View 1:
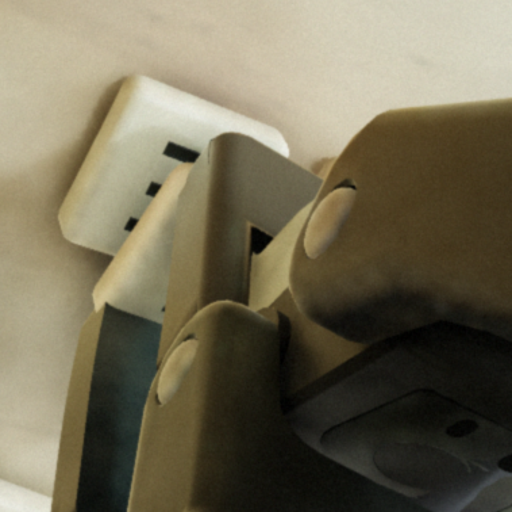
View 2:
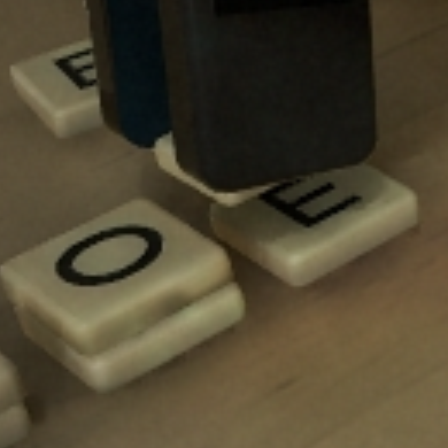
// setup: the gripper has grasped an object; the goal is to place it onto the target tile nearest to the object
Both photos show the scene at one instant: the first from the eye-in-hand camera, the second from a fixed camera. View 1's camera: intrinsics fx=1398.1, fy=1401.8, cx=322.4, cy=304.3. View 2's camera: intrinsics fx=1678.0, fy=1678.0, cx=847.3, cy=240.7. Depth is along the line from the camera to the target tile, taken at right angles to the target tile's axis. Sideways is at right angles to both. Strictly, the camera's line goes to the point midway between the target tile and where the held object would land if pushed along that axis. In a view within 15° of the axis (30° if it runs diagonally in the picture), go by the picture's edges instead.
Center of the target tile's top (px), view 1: (178, 195)
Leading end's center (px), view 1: (212, 258)
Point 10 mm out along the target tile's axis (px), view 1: (198, 244)
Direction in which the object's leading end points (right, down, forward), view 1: [-0.24, -0.64, 0.73]
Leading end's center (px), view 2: (263, 152)
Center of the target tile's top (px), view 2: (311, 197)
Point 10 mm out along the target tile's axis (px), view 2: (293, 128)
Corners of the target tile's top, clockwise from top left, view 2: (200, 204), (332, 139), (421, 190), (288, 262)
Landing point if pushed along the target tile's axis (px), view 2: (278, 203)
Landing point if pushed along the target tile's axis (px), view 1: (197, 222)
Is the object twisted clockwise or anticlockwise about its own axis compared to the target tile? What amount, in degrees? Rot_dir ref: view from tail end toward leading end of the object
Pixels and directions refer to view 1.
Clockwise, 2.6 degrees
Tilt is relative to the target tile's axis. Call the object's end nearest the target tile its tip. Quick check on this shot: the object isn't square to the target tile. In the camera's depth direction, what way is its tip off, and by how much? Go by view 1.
Toward the camera, 5.9°
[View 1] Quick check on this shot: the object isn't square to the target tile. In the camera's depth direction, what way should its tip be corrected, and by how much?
Away from the camera, 5.9°
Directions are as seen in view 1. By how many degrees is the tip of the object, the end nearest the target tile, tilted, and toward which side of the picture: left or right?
3.8° to the right
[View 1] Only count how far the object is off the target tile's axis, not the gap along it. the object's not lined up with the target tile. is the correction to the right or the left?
to the left
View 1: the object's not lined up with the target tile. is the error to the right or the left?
to the right
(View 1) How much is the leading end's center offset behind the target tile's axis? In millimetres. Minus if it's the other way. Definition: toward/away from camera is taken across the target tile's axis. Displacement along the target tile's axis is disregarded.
+4
